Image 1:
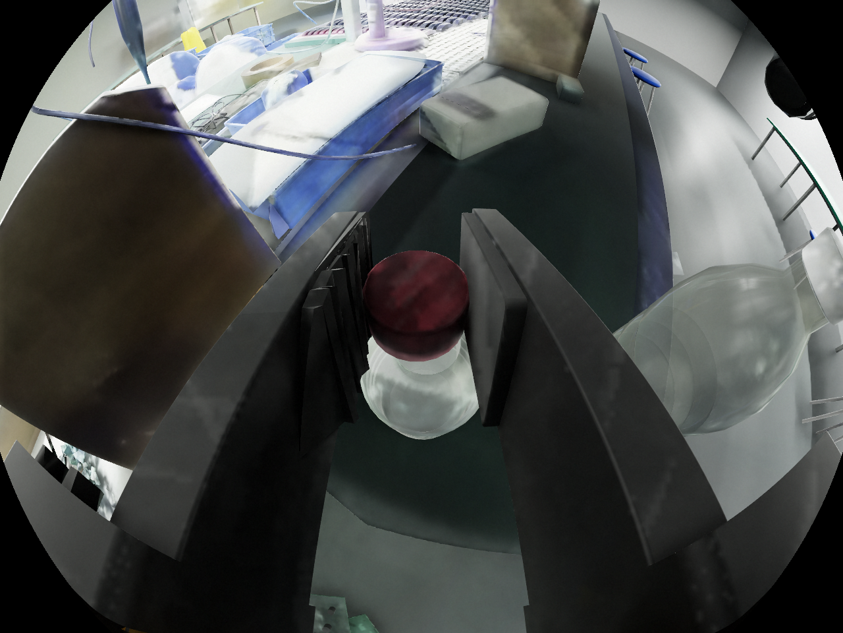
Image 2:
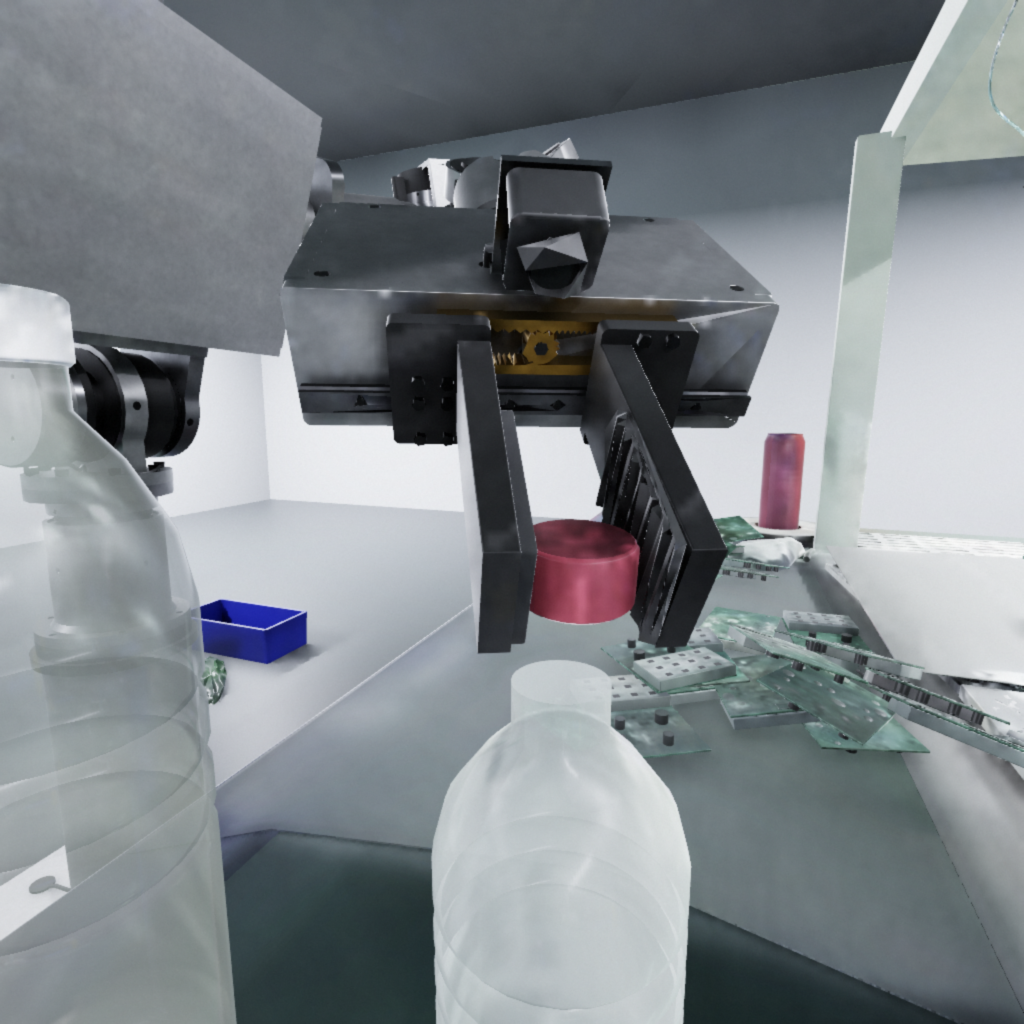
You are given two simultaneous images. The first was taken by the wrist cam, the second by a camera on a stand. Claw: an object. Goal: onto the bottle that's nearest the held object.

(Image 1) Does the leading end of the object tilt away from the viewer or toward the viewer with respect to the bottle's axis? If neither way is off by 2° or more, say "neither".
toward
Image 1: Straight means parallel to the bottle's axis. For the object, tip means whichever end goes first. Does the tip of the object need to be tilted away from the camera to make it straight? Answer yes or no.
yes
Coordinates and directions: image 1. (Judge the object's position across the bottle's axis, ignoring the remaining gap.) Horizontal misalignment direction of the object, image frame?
left
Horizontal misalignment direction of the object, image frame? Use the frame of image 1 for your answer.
left
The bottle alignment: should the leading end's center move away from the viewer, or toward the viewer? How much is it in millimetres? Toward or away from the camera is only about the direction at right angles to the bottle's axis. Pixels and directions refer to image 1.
away, 0.5 mm
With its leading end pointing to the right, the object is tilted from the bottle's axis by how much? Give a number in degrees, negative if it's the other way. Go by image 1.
0
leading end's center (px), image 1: (417, 319)
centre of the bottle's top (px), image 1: (426, 341)
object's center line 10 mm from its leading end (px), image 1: (416, 297)
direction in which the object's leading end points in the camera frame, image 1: [0.00, 0.54, 0.84]
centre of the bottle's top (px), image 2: (560, 680)
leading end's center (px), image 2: (574, 598)
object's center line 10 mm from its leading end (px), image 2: (577, 555)
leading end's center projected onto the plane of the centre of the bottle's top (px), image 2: (573, 678)
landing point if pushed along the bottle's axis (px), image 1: (417, 342)
